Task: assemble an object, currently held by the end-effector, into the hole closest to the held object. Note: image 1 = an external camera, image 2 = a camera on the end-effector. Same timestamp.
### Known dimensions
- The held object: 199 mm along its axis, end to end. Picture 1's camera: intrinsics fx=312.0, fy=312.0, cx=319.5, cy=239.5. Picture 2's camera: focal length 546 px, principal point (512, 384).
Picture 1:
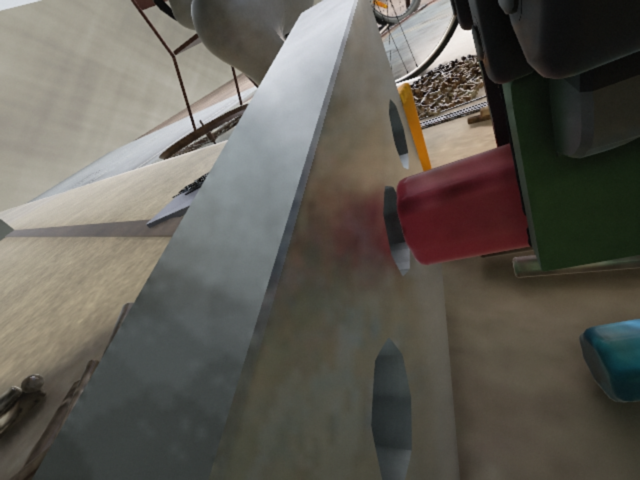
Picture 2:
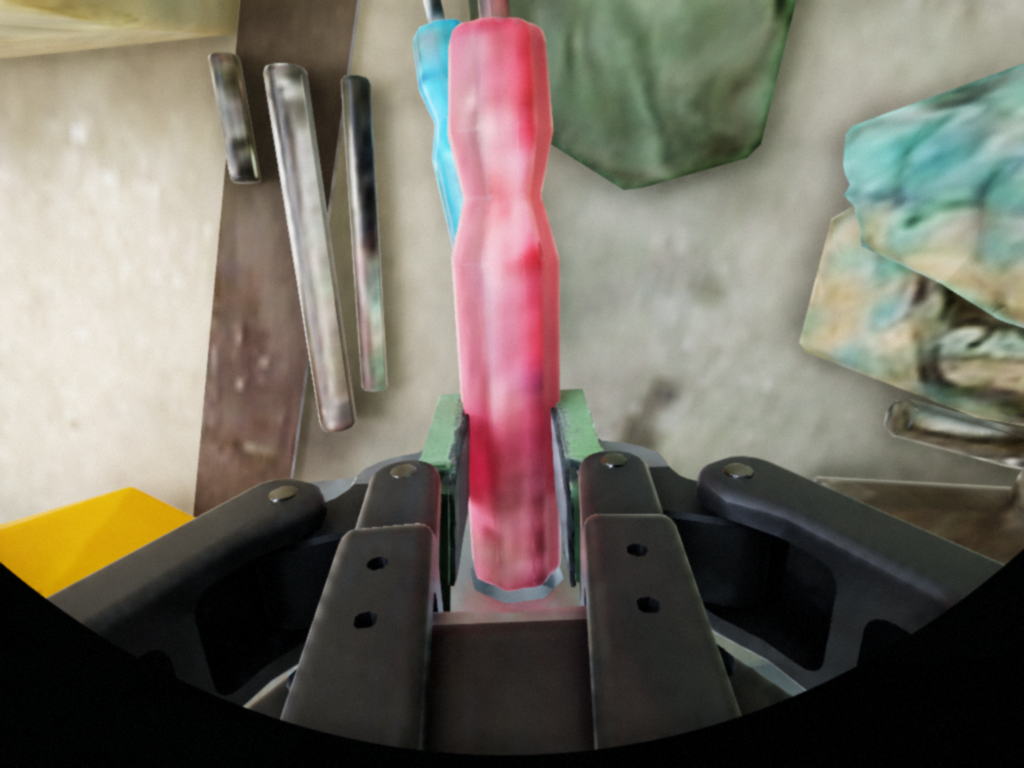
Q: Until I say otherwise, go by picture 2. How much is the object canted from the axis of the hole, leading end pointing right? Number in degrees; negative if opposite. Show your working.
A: Leading end at (516, 566)
50 mm back along its center line: (507, 389)
If it were straight, that would be at (512, 385)
The difference has a component of 4.5 px left
At about 4.18 px/mm, that's 4.5 / 4.18 = 1.1 mm
Its rear end leans asin(1.1 / 50) = 1° that way, so its leading end points right
Answer: 1

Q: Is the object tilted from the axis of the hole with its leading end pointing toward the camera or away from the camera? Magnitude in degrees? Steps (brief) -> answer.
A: Leading end at (516, 566)
50 mm back along its center line: (507, 389)
If it were straight, that would be at (512, 385)
The difference has a component of 3.9 px toward the camera
At about 1.11 px/mm, that's 3.9 / 1.11 = 3.5 mm
Its rear end leans asin(3.5 / 50) = 4° that way, so its leading end points away from the camera
Answer: Away, 4 degrees

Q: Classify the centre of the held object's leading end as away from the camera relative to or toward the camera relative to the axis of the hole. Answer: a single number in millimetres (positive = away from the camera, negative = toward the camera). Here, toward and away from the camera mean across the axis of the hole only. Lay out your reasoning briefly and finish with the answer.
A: Picture 2: leading end at (516, 566), hole at (516, 573)
Picture 1: leading end at (408, 223), hole at (397, 229)
Let g be the gap along the axis, d the offset away from picture 2's camera, and s the offset to the right in picture 2
s ≈ 0.1 mm
In picture 2 it looks 1.7 mm out along the axis: 0.83 g + 0.56 d = 1.7
In picture 1 it looks -1.2 mm across the axis (down is positive): 0.79 d + 0.62 s = -1.2
Solving: g = 3.1 mm, d = -1.6 mm
Answer: -1.6
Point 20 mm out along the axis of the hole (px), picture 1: (479, 214)
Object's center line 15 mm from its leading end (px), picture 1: (469, 207)
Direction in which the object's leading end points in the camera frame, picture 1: [-0.85, 0.23, 0.47]
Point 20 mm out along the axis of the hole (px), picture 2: (514, 506)
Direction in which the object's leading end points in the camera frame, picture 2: [0.04, 0.94, 0.33]
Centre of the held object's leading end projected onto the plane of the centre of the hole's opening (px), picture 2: (516, 576)
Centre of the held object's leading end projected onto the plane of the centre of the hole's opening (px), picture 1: (396, 225)

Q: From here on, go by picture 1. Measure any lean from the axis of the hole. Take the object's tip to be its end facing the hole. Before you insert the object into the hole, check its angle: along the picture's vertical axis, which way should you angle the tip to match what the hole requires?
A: Up
